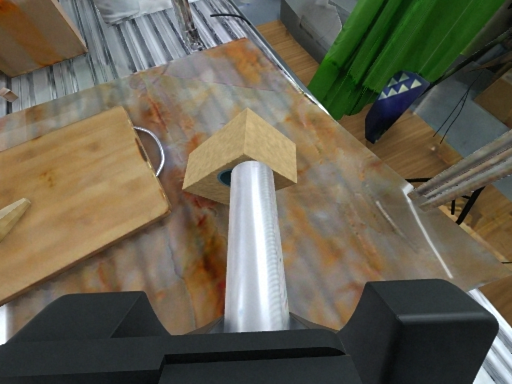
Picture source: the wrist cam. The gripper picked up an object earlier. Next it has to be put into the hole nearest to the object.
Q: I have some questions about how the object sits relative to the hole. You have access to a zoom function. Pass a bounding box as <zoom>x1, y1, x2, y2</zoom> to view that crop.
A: <zoom>70, 74, 380, 384</zoom>
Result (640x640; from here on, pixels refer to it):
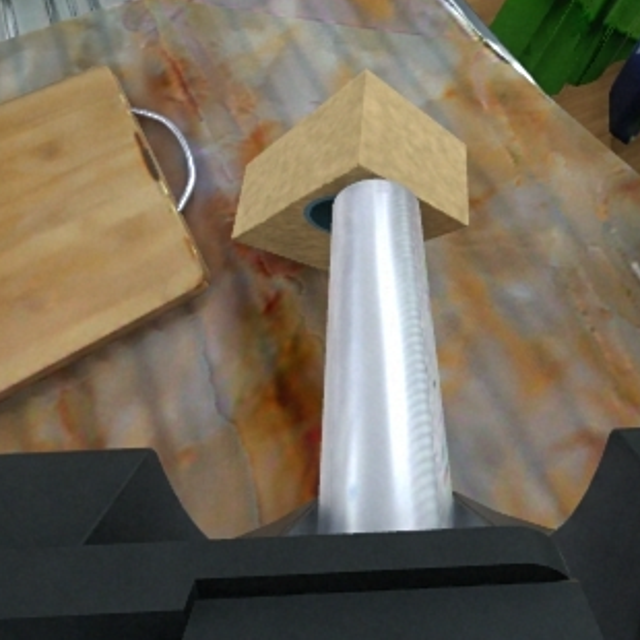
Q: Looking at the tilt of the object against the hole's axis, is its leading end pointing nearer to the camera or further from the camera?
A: further
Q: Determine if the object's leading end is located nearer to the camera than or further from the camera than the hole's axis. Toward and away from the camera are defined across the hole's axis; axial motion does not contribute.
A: nearer
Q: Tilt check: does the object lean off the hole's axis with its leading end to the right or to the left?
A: left
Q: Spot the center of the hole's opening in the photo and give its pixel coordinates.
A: [349, 218]
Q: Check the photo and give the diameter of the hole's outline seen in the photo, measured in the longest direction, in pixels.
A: 79 px
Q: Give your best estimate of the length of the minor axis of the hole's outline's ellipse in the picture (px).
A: 35 px
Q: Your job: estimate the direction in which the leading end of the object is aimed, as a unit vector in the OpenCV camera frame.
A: [-0.04, -0.81, 0.58]
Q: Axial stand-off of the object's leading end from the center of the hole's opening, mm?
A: 6 mm
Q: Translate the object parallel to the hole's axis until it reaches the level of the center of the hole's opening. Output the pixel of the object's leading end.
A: [376, 196]
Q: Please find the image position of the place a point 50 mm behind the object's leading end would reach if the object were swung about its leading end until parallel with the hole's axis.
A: [369, 310]
